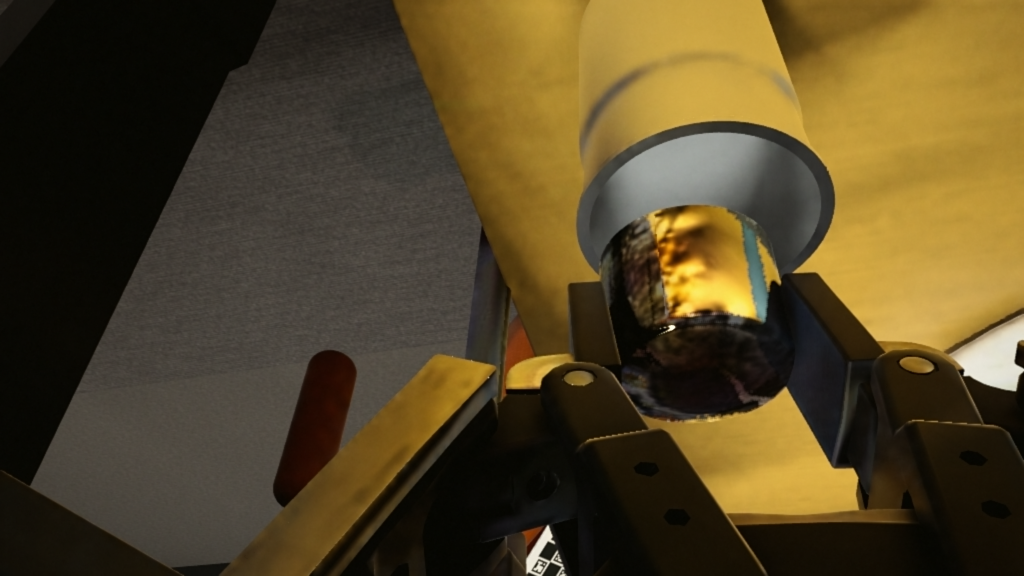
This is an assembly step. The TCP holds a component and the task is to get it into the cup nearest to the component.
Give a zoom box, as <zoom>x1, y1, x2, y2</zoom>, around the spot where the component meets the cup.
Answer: <zoom>450, 10, 900, 460</zoom>
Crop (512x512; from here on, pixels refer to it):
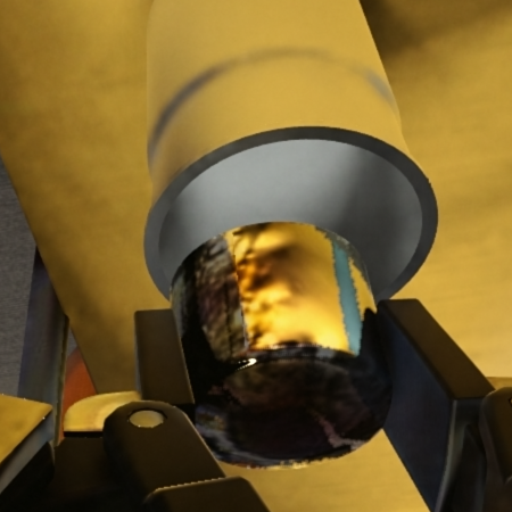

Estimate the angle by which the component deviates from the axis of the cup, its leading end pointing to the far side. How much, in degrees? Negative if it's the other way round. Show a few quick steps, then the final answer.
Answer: Leading end at (266, 287)
30 mm back along its center line: (283, 416)
If it were straight, that would be at (285, 414)
The difference has a component of 2.6 px to the far side
At about 3.38 px/mm, that's 2.6 / 3.38 = 0.8 mm
Its tail end leans asin(0.8 / 30) = 2° that way, so its leading end points to the near side
=> -2

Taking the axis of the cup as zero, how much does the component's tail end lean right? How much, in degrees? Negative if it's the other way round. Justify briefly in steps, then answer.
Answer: Leading end at (266, 287)
30 mm back along its center line: (283, 416)
If it were straight, that would be at (285, 414)
The difference has a component of 1.8 px left
At about 5.91 px/mm, that's 1.8 / 5.91 = 0.3 mm
Its tail end leans asin(0.3 / 30) = 1° that way, so its leading end points right
=> -1

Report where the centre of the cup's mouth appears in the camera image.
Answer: (286, 239)

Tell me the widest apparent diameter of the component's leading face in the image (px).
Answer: 198

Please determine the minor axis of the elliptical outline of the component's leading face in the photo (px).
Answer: 128

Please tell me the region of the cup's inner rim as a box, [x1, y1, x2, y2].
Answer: [158, 136, 419, 324]

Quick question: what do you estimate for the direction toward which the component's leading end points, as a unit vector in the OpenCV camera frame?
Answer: [0.04, -0.76, 0.65]

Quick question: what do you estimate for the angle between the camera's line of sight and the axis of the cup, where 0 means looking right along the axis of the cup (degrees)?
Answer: 44

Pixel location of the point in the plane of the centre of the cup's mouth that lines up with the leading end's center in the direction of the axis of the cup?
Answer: (260, 243)
